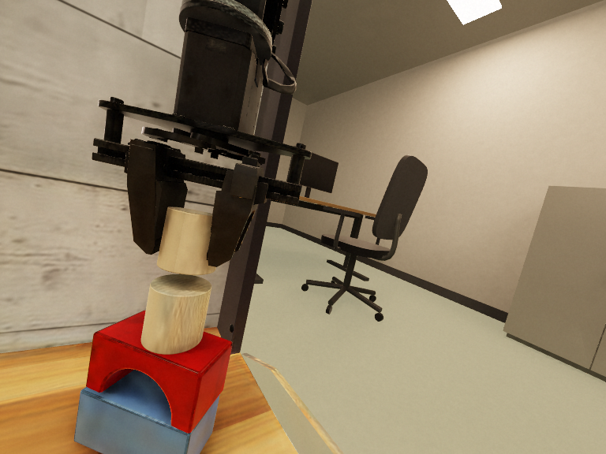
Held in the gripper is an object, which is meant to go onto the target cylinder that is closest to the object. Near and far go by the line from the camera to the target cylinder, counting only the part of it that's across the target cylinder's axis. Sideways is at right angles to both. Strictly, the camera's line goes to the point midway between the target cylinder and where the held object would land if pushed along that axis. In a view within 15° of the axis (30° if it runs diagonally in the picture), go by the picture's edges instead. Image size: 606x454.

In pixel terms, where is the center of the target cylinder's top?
(182, 283)
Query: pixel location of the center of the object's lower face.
(187, 266)
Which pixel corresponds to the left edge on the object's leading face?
(156, 263)
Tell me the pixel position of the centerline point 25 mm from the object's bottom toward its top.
(196, 220)
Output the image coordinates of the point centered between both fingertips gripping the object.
(190, 255)
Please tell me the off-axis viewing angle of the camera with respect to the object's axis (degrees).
74 degrees
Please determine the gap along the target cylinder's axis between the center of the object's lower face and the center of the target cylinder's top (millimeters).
7.3 mm
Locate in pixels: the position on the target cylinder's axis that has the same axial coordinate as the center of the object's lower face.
(185, 269)
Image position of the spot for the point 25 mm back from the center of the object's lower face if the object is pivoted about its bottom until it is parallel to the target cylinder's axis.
(195, 220)
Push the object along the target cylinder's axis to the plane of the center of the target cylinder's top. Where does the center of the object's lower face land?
(185, 280)
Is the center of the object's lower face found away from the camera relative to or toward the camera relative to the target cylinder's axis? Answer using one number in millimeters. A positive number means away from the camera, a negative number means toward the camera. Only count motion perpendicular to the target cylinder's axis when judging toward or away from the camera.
4.9
